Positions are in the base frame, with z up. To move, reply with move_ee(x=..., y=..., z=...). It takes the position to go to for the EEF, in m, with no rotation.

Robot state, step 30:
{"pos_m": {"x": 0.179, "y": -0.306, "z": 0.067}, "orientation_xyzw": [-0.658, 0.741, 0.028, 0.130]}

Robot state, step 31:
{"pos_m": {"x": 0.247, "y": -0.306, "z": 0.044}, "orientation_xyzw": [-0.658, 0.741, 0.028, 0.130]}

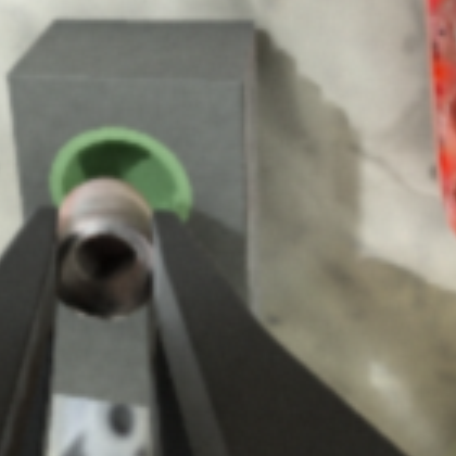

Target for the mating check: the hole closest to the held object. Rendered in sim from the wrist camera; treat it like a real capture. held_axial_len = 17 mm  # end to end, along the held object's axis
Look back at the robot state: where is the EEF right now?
{"x": 0.247, "y": -0.306, "z": 0.044}

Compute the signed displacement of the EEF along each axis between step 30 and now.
{"x": 0.068, "y": 0.000, "z": -0.023}

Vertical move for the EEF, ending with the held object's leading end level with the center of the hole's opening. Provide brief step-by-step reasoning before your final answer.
Now at {"x": 0.247, "y": -0.306, "z": 0.044}
Move by {"x": 0.000, "y": 0.000, "z": -0.010}
x: 0.247 + 0.000 = 0.247
y: -0.306 + 0.000 = -0.306
z: 0.044 - 0.010 = 0.034
Final answer: move_ee(x=0.247, y=-0.306, z=0.034)
